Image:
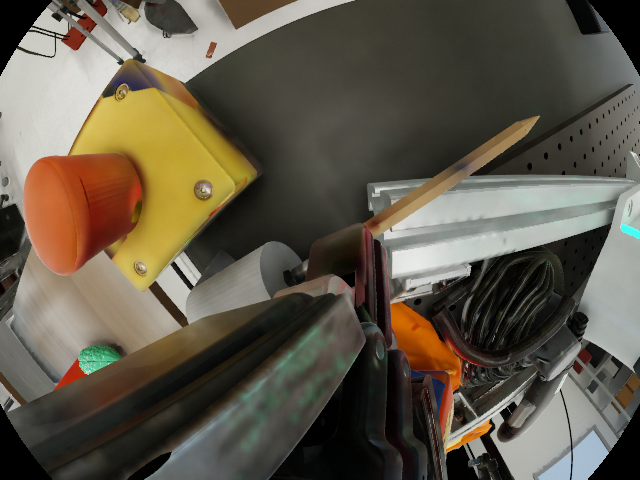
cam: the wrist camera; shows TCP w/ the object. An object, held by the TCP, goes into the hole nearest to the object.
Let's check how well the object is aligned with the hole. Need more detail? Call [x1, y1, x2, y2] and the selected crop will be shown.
[250, 230, 350, 330]
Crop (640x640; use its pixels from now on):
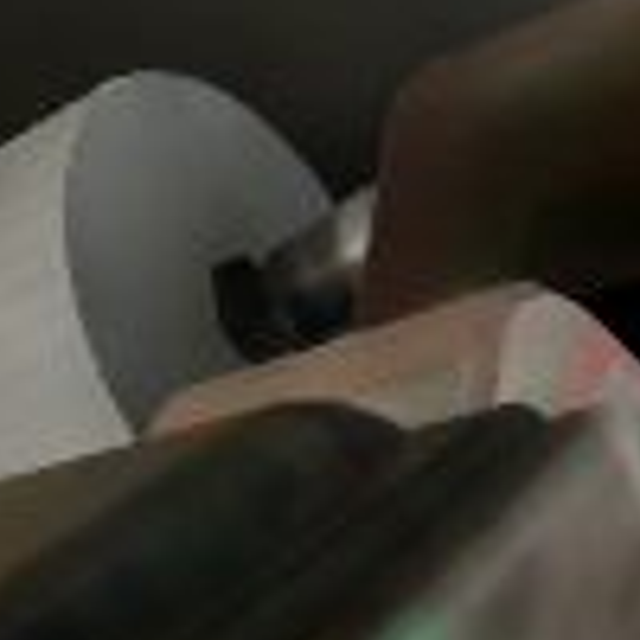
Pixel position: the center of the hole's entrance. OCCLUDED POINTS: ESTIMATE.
(254, 314)
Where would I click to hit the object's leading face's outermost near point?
(269, 311)
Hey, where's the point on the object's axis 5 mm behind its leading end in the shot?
(356, 261)
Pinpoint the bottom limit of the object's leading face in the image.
(319, 351)
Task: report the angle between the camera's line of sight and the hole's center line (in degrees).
57.8°
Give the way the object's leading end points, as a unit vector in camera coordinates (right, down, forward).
[-0.81, 0.53, 0.23]
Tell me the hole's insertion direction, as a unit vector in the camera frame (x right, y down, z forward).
[-0.82, 0.44, 0.37]
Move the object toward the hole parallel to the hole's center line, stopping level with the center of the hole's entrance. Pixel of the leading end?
(271, 311)
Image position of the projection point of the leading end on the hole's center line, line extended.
(274, 305)
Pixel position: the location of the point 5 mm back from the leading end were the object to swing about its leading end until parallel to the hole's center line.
(356, 271)
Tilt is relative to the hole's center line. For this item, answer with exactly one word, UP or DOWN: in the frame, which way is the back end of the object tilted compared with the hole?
UP
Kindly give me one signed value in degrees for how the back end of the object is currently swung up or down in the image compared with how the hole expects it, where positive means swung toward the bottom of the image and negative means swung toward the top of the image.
-5.8°
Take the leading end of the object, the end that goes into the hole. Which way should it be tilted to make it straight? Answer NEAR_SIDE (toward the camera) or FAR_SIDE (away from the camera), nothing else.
FAR_SIDE
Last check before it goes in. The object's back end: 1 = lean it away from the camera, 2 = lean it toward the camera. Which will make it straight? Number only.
2
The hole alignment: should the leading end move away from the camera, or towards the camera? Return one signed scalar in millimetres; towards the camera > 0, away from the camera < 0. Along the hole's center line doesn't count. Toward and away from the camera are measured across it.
1.9
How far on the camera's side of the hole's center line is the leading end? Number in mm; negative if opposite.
-1.9
